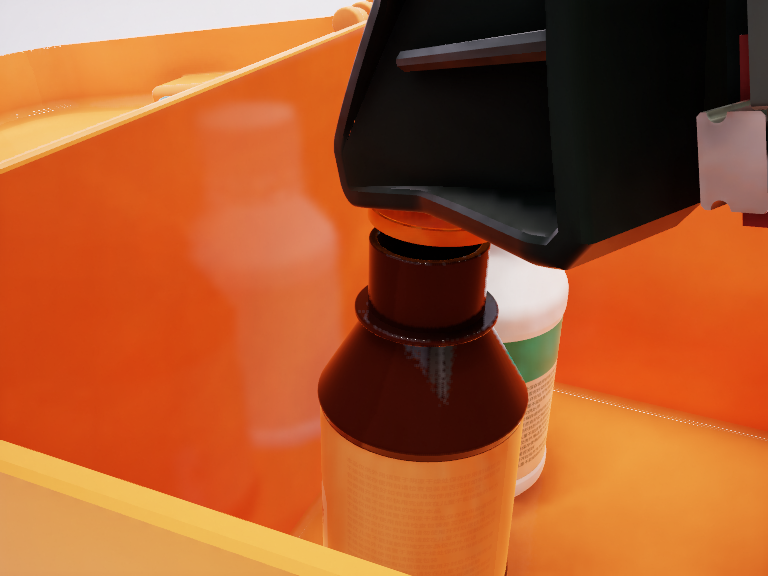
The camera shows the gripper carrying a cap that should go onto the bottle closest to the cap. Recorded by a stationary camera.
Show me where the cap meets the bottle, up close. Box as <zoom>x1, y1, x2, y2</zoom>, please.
<zoom>280, 90, 540, 350</zoom>
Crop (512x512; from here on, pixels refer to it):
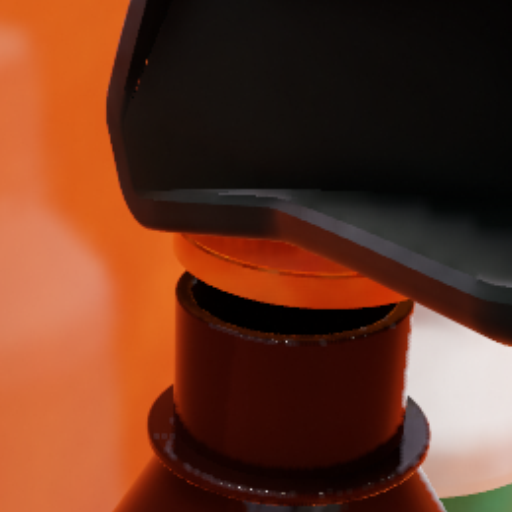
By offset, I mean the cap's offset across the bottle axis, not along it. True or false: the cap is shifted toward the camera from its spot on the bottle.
False
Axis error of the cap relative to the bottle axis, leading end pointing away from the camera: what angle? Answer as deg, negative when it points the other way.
1
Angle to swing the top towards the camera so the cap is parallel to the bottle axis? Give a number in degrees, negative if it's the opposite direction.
-1
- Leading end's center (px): (314, 248)
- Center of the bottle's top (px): (294, 289)
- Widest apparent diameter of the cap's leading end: 285 px
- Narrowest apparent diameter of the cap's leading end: 114 px
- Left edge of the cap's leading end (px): (172, 240)
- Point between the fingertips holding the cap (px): (255, 21)
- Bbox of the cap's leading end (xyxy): [173, 195, 458, 310]
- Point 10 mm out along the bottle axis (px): (299, 195)
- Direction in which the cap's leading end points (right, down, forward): [-0.03, 0.88, 0.48]
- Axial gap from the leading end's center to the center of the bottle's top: 2.2 mm
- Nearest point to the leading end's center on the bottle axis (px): (295, 269)
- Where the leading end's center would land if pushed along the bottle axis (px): (313, 267)
